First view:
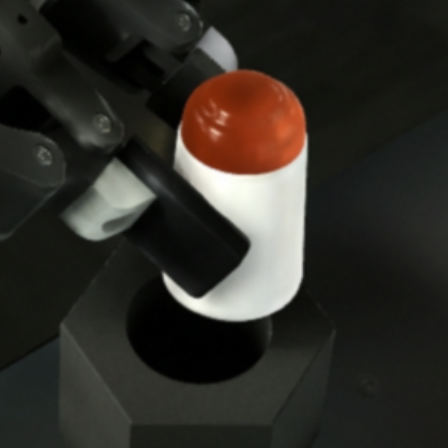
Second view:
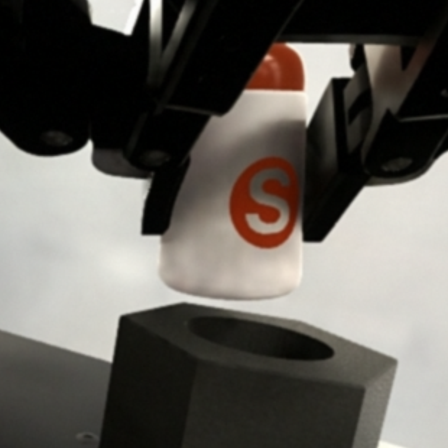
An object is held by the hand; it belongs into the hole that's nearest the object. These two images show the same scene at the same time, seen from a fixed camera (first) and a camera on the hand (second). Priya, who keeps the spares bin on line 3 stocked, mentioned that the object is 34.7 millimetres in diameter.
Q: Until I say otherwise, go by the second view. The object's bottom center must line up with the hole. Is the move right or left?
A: Right
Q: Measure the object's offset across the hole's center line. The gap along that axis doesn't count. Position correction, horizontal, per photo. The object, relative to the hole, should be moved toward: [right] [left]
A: Right
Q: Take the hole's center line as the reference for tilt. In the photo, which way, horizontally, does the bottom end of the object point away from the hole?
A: Right
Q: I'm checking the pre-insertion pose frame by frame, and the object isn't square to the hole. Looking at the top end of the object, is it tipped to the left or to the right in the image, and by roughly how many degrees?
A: To the left, about 7°
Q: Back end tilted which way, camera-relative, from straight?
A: Toward the camera.
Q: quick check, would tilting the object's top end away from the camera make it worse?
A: no
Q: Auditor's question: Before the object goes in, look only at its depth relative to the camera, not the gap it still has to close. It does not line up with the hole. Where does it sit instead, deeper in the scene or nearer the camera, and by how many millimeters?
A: Deeper in the scene, 1.8 mm
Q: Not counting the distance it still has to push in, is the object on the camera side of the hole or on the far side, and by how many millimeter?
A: On the far side, 1.8 mm.
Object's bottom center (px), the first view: (231, 278)
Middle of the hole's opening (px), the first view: (198, 324)
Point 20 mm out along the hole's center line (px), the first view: (203, 274)
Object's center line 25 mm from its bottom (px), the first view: (237, 202)
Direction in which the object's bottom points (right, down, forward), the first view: [-0.06, 0.73, 0.68]
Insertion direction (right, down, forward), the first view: [-0.06, 0.63, 0.78]
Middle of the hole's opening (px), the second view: (258, 336)
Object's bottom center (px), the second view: (227, 285)
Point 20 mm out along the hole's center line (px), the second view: (274, 256)
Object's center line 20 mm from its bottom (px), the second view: (232, 205)
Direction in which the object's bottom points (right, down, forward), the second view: [-0.01, 0.97, 0.25]
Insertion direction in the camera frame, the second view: [-0.15, 0.97, 0.19]
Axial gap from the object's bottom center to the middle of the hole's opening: 10.7 mm
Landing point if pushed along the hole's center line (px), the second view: (219, 327)
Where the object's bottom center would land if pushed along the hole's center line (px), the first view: (228, 304)
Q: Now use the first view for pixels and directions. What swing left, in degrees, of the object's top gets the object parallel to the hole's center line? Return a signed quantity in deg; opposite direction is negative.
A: -1
